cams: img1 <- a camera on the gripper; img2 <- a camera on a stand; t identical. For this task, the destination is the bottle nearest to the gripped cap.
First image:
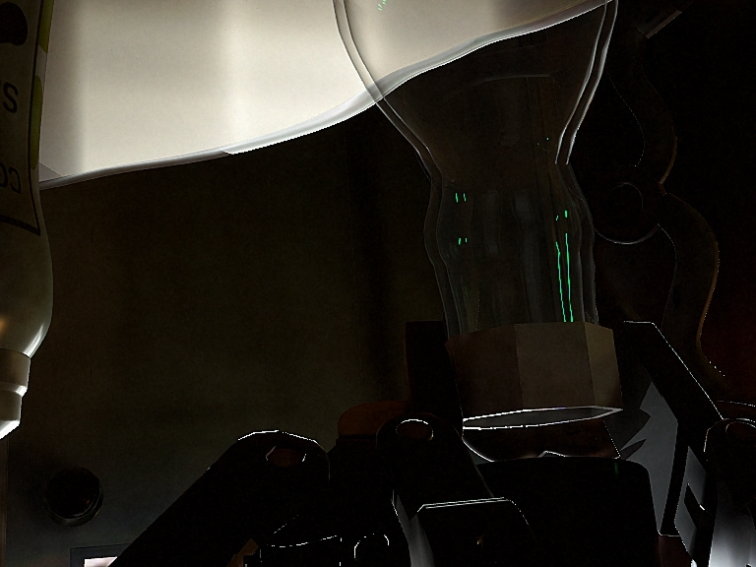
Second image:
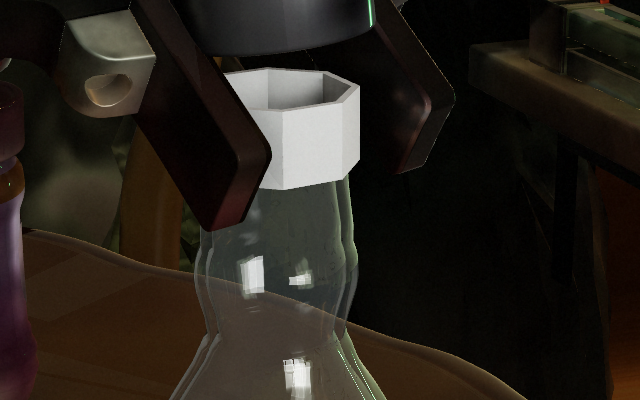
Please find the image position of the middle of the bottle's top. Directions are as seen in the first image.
(533, 418)
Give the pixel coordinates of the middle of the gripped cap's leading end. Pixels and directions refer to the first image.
(541, 474)
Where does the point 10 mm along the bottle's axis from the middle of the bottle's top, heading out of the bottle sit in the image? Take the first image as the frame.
(540, 477)
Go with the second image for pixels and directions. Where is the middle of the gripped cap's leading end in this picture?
(277, 36)
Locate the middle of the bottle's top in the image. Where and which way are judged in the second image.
(274, 88)
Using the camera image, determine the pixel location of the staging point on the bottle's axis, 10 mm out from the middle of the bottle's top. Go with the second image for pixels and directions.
(273, 33)
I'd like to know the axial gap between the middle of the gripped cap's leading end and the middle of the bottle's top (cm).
0.94 cm
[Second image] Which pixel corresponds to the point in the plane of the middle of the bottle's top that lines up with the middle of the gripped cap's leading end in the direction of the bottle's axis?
(278, 88)
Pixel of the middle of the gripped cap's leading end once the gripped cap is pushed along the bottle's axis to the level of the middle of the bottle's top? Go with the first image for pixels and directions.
(534, 418)
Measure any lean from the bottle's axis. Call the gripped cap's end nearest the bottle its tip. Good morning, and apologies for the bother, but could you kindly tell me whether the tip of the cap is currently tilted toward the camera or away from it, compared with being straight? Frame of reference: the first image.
Away
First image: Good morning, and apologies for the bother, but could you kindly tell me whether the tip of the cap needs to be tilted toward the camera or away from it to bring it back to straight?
Toward
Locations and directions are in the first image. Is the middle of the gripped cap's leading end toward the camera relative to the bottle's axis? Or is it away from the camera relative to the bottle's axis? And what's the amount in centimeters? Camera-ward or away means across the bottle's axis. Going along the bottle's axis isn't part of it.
Away, 0.07 cm
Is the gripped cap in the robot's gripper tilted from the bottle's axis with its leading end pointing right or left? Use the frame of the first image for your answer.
Right
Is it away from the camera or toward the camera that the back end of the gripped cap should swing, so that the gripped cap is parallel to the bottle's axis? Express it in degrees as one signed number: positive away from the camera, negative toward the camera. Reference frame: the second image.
-4
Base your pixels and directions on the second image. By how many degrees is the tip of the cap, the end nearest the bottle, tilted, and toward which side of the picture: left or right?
6° to the right
